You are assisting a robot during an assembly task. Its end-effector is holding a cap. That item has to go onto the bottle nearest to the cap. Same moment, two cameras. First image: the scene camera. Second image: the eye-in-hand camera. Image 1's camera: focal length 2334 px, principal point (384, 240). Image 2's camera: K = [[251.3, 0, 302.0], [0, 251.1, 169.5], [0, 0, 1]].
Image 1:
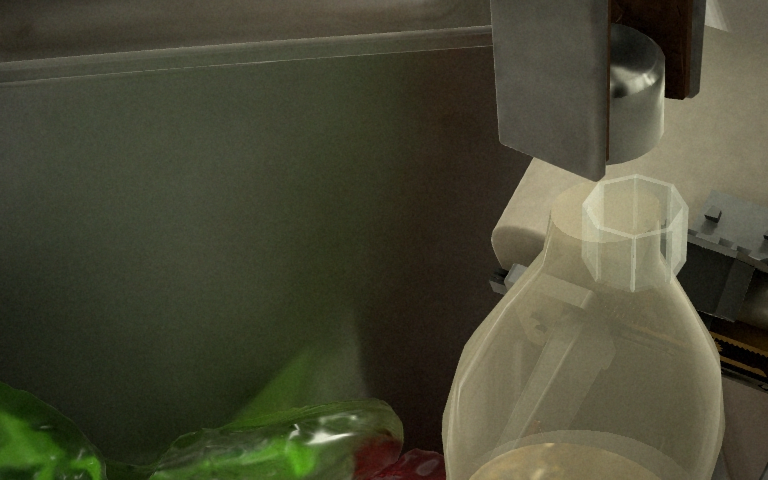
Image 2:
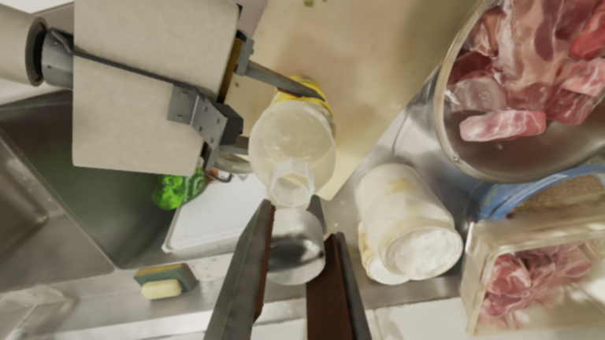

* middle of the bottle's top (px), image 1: (635, 205)
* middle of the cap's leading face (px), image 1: (598, 126)
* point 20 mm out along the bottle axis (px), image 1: (637, 136)
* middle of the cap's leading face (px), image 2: (291, 231)
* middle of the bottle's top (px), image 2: (292, 190)
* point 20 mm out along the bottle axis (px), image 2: (291, 214)
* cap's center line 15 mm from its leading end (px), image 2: (290, 256)
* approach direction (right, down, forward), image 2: [-0.01, -0.50, 0.86]
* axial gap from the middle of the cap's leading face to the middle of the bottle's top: 22.2 mm
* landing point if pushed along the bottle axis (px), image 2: (292, 203)
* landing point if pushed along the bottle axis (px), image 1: (597, 203)

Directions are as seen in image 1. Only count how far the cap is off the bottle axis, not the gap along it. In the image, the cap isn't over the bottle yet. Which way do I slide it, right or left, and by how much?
Right, 9.0 mm

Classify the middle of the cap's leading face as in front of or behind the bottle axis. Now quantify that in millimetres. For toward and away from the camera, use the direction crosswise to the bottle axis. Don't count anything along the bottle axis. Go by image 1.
0.4 mm behind

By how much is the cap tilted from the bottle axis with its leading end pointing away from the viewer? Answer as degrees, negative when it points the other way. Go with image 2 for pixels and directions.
-0.8
